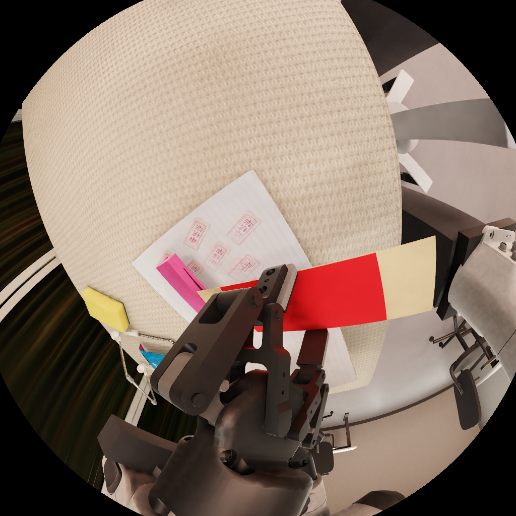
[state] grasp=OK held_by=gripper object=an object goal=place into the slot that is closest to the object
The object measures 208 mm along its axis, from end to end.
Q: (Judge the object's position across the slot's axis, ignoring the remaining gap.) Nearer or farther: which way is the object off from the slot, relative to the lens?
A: Farther
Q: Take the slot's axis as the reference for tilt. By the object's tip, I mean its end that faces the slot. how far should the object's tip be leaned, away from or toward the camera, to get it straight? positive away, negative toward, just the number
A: +6°
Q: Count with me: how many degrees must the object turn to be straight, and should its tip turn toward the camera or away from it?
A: 6 degrees, away from the camera.
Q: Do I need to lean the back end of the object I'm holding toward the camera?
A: Yes.
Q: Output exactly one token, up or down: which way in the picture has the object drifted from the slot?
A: down
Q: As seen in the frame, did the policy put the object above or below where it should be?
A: Below
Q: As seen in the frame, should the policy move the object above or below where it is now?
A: Above
